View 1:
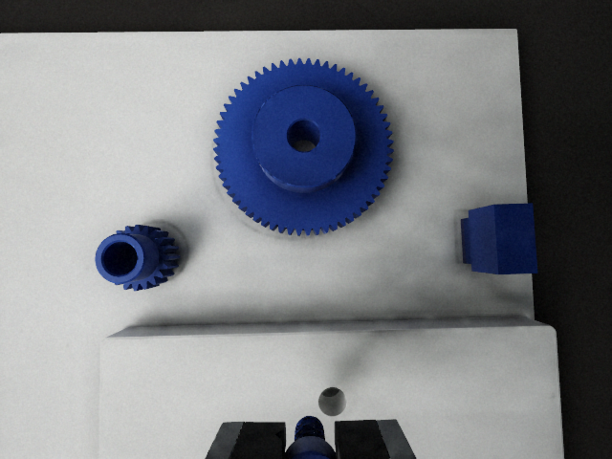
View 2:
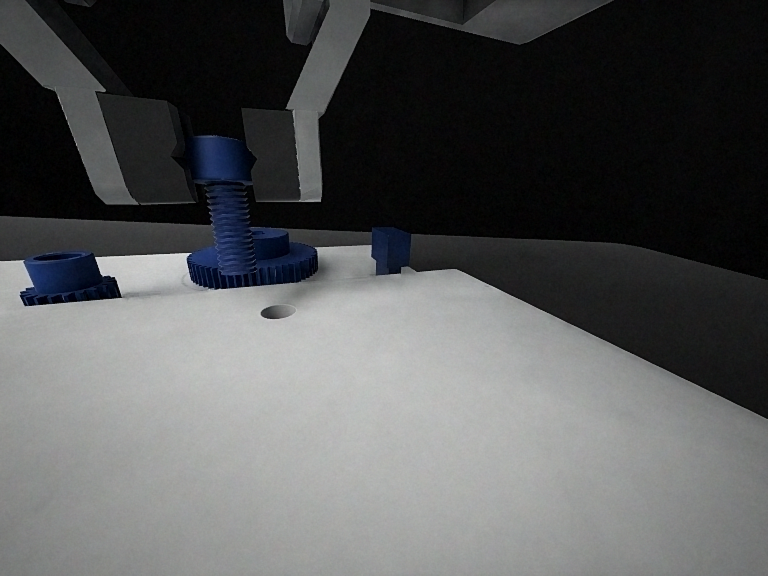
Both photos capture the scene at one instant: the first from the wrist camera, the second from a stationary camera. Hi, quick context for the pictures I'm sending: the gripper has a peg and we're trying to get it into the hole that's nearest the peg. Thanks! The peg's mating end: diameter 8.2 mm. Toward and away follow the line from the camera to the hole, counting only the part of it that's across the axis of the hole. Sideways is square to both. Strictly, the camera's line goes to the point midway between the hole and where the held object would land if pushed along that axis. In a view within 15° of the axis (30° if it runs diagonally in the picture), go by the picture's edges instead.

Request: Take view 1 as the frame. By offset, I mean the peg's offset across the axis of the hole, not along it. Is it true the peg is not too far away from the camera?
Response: No
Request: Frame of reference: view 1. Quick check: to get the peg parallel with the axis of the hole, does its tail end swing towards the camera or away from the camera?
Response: Away
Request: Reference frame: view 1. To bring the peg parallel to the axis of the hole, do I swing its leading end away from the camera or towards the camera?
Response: Towards
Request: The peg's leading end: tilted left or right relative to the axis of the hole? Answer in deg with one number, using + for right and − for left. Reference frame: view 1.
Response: 0
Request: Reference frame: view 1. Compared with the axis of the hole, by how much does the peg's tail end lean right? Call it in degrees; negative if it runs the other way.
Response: 0
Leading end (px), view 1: (309, 430)
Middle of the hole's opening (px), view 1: (332, 401)
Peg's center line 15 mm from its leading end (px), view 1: (310, 455)
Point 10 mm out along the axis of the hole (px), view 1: (335, 416)
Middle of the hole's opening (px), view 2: (278, 311)
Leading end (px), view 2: (239, 271)
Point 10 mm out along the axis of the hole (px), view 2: (275, 276)
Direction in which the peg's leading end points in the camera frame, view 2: [0.02, 0.97, 0.25]
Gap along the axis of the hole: 12.7 mm
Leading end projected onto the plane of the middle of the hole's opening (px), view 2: (246, 318)
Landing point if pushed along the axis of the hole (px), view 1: (308, 409)
